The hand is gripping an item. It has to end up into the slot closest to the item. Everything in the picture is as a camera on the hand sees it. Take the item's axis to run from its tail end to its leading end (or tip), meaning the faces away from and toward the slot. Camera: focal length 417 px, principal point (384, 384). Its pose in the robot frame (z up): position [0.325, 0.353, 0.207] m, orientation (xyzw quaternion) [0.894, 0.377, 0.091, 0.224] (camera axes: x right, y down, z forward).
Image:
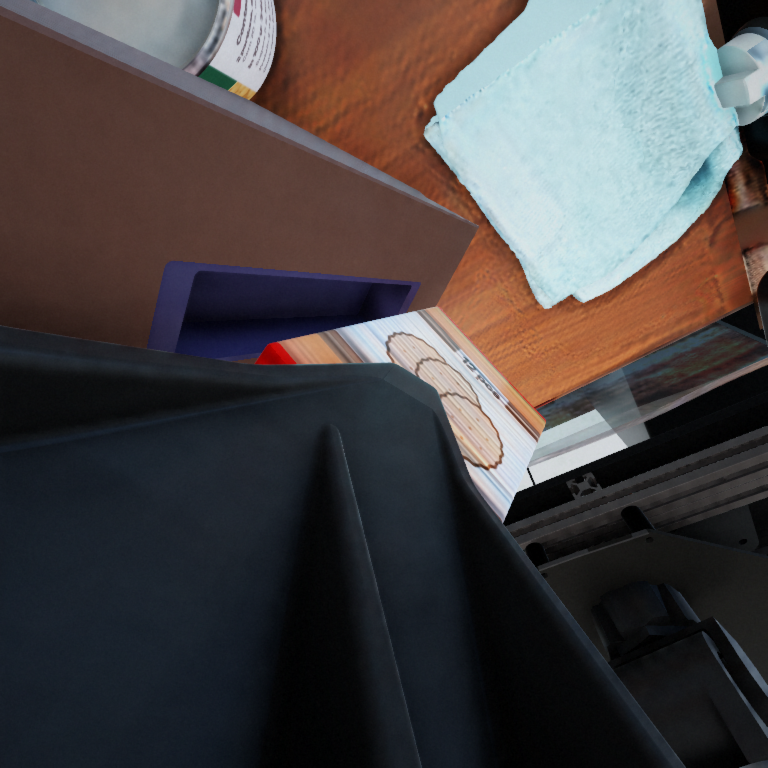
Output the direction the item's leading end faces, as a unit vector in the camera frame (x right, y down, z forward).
[-0.65, -0.74, 0.15]
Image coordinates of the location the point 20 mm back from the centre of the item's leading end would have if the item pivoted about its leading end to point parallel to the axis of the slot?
(424, 388)
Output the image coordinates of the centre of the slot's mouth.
(324, 314)
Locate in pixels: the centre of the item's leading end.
(360, 340)
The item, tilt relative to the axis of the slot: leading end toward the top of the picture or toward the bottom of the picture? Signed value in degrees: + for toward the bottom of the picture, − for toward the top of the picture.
-11.3
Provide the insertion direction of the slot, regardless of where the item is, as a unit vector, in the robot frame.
[-0.77, -0.29, -0.57]
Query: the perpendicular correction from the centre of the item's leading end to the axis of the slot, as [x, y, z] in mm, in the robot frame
[0.0, -0.2, 0.0]
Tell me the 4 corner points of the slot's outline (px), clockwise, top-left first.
(195, 270), (412, 285), (387, 335), (171, 364)
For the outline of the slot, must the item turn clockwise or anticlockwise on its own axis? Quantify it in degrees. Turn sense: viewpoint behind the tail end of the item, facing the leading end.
clockwise, 1.1°
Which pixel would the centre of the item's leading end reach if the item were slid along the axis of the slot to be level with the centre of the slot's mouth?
(324, 313)
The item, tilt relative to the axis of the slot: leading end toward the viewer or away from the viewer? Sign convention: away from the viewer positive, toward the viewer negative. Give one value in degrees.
-10.8
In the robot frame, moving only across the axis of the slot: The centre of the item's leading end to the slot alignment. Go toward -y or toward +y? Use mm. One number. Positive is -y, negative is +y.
0.2
